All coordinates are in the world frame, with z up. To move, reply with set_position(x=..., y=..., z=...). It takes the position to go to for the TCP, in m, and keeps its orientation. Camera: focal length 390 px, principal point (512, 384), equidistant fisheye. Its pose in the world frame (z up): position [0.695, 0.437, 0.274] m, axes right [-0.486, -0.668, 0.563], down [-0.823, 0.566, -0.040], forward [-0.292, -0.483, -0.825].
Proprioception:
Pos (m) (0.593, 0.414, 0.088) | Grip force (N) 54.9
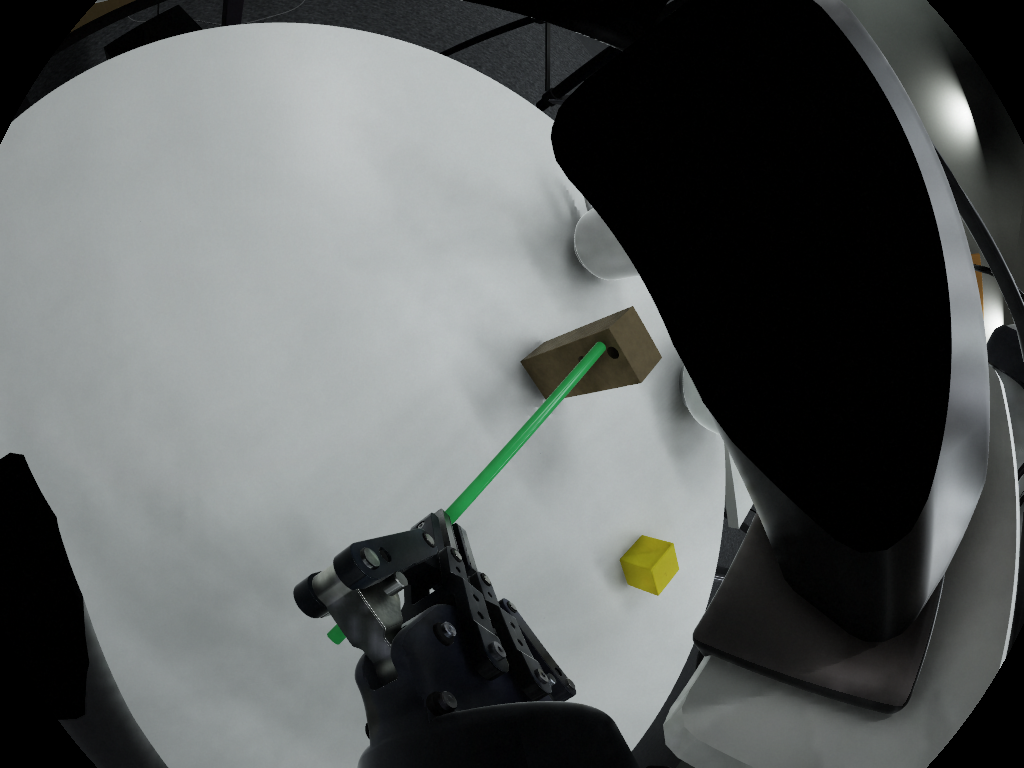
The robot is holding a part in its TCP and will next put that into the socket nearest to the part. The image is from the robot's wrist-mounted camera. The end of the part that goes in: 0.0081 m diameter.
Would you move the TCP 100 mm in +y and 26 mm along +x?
set_position(x=0.619, y=0.514, z=0.088)
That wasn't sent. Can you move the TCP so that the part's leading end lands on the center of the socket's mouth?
set_position(x=0.585, y=0.411, z=0.092)
